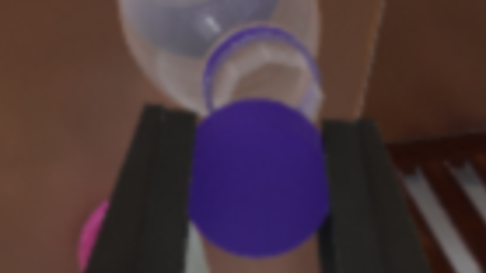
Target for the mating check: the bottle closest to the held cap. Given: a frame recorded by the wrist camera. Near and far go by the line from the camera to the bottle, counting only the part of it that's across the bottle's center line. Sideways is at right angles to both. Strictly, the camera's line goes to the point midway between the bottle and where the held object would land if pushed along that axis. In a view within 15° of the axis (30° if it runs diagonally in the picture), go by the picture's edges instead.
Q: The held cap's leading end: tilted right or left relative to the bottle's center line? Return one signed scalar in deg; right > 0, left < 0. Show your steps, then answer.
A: Leading end at (256, 164)
10 mm back along its center line: (256, 190)
If it were straight, that would be at (267, 189)
The difference has a component of 9.7 px left
At about 4.71 px/mm, that's 9.7 / 4.71 = 2.1 mm
Its tail end leans asin(2.1 / 10) = 12° that way, so its leading end points right
Answer: 12
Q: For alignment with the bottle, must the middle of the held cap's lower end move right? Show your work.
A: Leading end at (256, 164), bottle at (272, 105)
Gap along the axis ≈ 21.5 mm
Pushed straight on, it lands at (236, 118)
Its miss has a component of 38.3 px left
Scale that way ≈ 3.97 px/mm
Offset = 38.3 / 3.97 = 9.6 mm
Answer: Yes
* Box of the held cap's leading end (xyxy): [184, 97, 328, 228]
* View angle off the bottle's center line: 31°
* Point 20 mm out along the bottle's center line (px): (294, 146)
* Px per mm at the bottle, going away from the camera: 3.5
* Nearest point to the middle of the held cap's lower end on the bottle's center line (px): (296, 149)
